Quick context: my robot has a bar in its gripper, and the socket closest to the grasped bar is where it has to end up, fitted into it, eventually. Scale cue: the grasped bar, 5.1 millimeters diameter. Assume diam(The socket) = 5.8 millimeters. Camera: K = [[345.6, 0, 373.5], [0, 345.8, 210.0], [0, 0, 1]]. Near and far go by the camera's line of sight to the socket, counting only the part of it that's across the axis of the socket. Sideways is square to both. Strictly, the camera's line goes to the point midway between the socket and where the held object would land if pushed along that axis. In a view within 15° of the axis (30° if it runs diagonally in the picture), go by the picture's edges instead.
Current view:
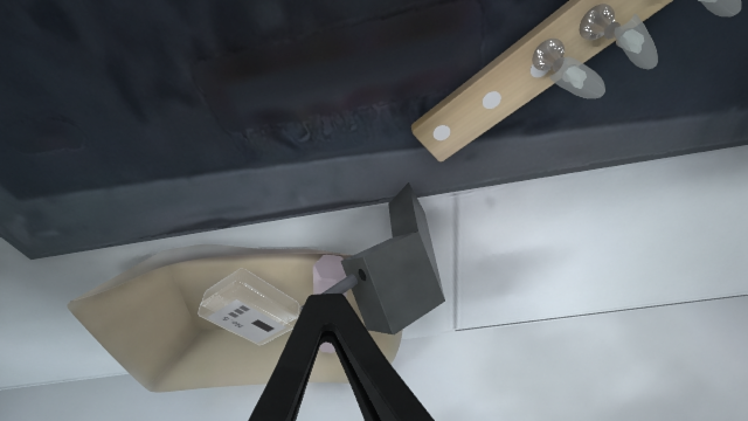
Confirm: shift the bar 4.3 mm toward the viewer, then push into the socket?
No. Tilt the bar's back end 6.5° toward the top of the picture, pivoting on its leading end. Then make that move, and push it straight in.
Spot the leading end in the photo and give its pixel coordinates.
(354, 278)
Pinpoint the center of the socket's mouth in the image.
(362, 274)
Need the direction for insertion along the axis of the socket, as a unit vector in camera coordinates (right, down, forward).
[0.78, -0.30, 0.55]
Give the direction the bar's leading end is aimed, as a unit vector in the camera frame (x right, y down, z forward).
[0.72, -0.39, 0.57]
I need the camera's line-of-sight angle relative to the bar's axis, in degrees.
63.8°
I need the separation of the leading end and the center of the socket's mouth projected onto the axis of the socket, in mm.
2.1 mm
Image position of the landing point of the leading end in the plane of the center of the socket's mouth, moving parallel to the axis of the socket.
(358, 276)
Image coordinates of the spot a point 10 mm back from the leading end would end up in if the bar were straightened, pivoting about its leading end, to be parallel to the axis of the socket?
(335, 288)
